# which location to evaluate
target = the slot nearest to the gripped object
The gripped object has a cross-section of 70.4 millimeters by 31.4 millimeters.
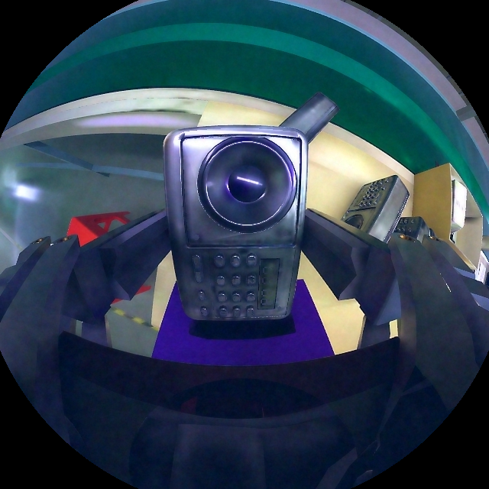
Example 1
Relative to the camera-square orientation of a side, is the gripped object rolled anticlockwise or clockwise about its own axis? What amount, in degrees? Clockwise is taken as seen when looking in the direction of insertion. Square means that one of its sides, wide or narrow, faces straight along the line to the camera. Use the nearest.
Clockwise, 1°

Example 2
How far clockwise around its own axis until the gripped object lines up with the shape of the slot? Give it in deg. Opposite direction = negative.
-1

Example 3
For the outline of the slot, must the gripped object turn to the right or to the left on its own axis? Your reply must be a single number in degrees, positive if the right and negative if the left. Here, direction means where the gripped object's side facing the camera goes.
1
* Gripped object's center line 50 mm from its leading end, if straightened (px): [236, 246]

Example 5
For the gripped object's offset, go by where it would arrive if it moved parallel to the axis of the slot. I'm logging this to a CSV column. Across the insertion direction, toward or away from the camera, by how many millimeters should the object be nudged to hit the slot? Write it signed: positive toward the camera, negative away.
5.0

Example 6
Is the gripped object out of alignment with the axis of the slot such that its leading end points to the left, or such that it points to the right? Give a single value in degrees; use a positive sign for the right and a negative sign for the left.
1
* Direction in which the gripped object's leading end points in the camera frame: [0.00, 0.93, 0.36]
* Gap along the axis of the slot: 6.0 mm
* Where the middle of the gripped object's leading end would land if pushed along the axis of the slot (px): [237, 313]

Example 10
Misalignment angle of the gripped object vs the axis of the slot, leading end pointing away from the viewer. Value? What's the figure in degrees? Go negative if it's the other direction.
-8
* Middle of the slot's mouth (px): [242, 319]
